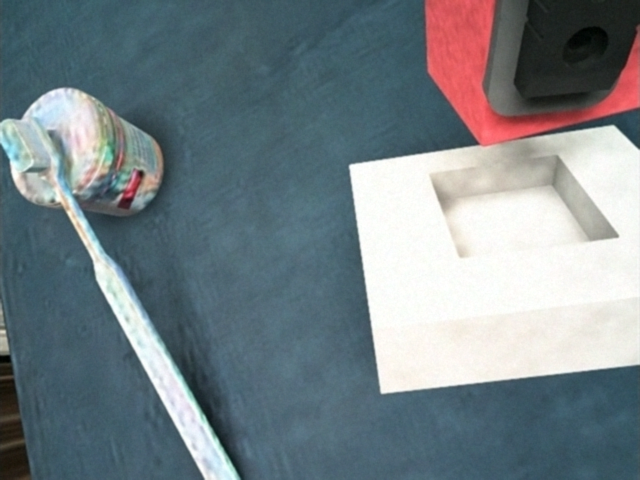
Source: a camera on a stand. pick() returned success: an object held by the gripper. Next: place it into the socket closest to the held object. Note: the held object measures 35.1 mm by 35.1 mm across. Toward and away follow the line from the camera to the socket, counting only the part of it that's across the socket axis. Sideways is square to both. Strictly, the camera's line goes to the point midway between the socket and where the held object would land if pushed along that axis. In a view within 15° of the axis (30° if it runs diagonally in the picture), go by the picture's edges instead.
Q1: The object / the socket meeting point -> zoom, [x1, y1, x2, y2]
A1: [310, 10, 640, 340]
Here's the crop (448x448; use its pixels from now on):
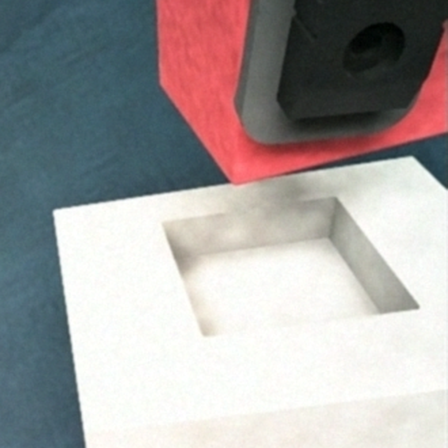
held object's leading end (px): (295, 104)
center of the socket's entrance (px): (275, 260)
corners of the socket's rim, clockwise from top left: (160, 221), (335, 196), (421, 308), (202, 337)
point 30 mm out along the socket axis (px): (293, 117)
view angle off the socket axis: 53.0°
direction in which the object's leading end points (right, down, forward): [0.19, 0.70, 0.69]
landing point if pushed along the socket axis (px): (276, 261)

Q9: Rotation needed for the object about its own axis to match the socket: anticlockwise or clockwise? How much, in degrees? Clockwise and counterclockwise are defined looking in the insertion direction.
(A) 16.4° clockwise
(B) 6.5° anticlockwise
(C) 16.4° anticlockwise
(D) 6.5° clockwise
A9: D

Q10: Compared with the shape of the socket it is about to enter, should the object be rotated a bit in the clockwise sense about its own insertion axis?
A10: Yes

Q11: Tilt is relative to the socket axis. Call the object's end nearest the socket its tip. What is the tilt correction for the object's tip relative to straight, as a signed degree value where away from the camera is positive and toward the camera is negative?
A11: -4.4°

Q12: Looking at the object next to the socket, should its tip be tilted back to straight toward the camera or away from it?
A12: Its tip should be tilted back toward the camera.
